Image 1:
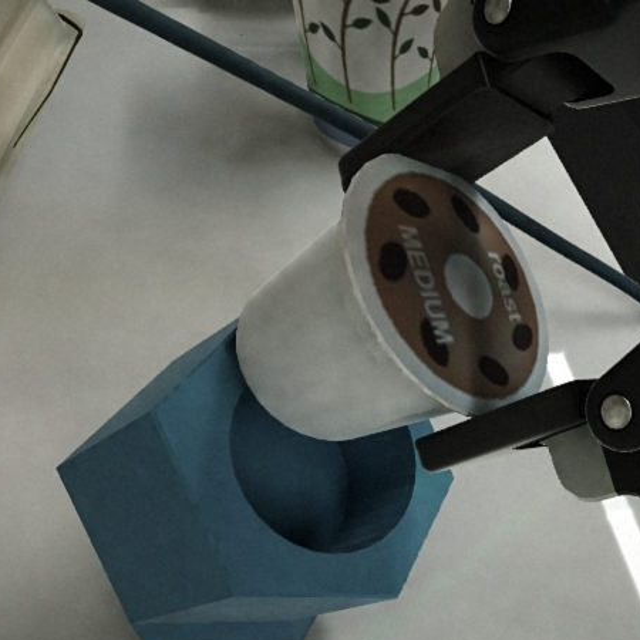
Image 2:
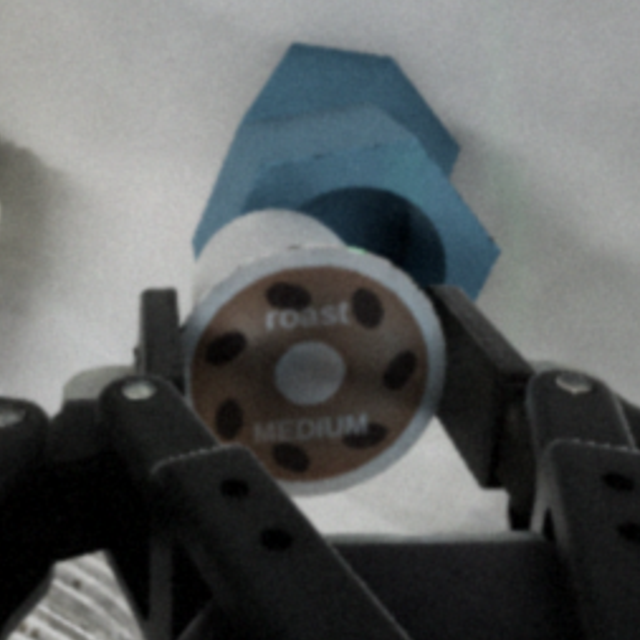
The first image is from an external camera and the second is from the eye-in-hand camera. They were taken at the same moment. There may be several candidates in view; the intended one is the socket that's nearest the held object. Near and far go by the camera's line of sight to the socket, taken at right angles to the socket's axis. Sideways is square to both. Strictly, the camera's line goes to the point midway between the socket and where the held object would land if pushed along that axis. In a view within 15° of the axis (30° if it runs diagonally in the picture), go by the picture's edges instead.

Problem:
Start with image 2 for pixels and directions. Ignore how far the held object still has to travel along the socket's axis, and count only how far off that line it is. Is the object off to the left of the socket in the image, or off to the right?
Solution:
It's off to the left.
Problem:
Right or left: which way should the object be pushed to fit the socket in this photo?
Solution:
It should be pushed to the right.
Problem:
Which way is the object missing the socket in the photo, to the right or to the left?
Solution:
It's missing it to the left.
